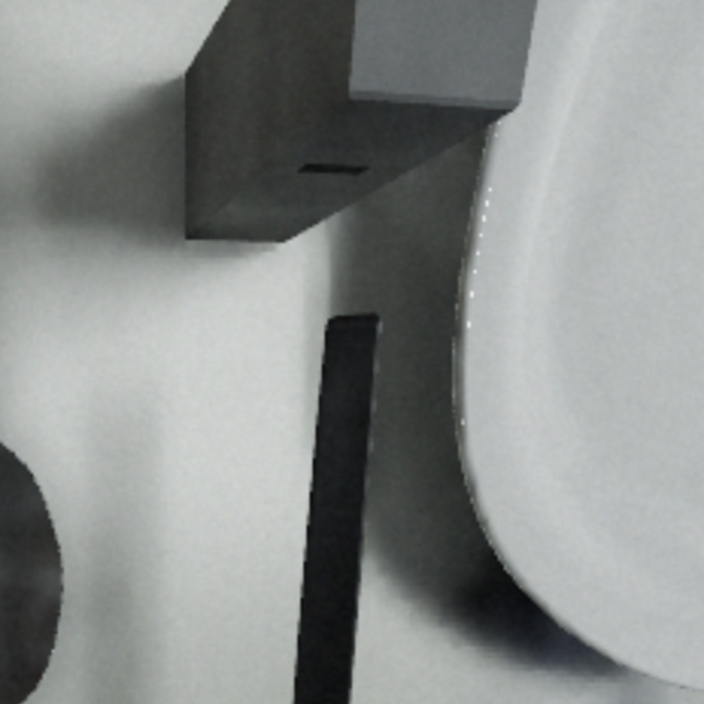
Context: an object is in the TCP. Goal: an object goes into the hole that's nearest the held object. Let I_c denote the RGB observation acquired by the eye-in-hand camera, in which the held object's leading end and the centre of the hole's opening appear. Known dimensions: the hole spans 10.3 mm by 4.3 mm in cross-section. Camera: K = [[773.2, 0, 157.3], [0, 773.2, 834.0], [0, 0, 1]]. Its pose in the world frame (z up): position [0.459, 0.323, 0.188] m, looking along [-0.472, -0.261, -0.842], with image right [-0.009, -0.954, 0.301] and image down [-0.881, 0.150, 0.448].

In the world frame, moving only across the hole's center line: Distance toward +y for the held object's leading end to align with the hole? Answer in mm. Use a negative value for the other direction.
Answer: 3.5
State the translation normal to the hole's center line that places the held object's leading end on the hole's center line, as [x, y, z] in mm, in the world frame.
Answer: [0.0, 3.5, -3.9]
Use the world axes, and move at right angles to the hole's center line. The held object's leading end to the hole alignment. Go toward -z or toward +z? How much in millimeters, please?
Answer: 3.9 mm -z
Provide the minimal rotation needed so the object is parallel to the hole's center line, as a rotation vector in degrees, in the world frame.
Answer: [0, -3, 2]
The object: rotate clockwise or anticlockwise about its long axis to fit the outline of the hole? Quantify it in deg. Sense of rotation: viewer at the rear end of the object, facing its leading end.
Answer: 30.3° clockwise
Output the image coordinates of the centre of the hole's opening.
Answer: (334, 169)
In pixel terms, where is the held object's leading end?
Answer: (354, 314)
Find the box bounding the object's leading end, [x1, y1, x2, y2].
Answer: [326, 311, 382, 318]
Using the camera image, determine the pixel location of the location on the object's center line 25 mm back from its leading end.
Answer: (339, 488)
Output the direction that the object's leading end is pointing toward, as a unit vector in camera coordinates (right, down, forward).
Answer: [0.00, -0.91, -0.41]
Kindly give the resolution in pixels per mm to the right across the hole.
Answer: 6.8
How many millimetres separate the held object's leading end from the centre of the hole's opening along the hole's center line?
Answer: 18.5 mm
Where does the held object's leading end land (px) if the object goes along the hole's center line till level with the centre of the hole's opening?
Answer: (368, 163)
